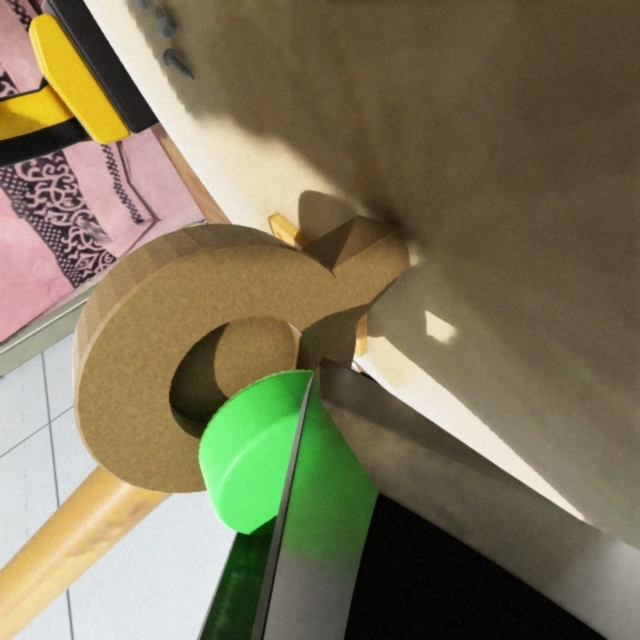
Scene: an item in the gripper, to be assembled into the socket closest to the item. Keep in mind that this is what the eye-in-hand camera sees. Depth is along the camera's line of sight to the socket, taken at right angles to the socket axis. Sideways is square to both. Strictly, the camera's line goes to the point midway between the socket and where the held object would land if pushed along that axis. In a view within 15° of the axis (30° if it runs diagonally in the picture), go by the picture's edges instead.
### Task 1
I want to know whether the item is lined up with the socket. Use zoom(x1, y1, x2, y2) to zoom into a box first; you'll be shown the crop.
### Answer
zoom(70, 220, 390, 540)
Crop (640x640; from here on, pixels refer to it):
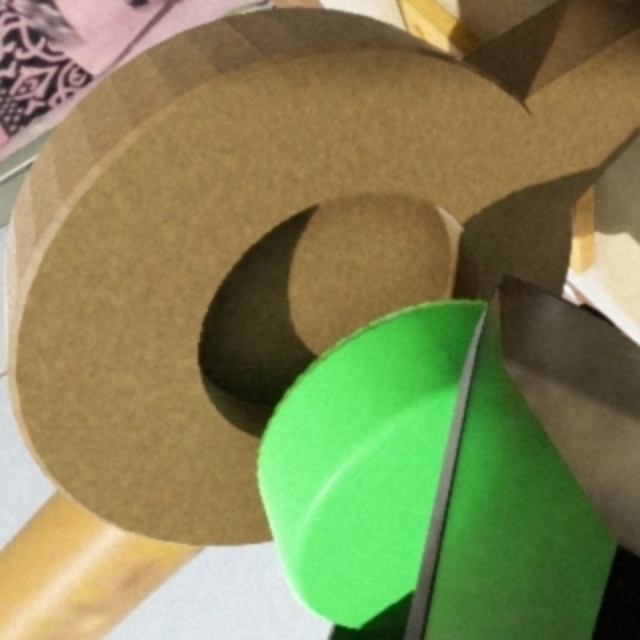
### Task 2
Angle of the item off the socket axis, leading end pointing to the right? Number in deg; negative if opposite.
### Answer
5
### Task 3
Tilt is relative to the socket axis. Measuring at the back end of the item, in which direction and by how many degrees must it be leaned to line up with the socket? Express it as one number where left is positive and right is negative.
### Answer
-5°
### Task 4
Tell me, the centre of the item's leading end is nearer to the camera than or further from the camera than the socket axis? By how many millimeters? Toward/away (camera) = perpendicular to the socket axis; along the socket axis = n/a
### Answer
5 mm further
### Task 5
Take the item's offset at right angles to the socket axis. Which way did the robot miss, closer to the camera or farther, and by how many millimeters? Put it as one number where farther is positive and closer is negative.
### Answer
+5 mm
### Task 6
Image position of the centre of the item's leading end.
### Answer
(415, 426)
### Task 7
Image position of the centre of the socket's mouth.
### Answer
(353, 324)
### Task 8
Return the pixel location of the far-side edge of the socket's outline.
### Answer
(408, 402)
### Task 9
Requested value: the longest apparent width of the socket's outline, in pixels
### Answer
305
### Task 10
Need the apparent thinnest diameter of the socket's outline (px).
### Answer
220
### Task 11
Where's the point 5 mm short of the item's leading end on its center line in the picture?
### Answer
(434, 461)
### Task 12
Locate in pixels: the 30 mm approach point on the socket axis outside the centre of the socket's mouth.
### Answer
(487, 512)
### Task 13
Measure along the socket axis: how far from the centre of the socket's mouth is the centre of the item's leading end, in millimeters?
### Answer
14 mm
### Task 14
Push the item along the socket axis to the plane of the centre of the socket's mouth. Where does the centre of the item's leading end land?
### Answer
(365, 354)
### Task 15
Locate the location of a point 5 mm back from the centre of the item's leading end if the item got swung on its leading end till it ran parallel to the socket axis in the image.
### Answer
(437, 458)
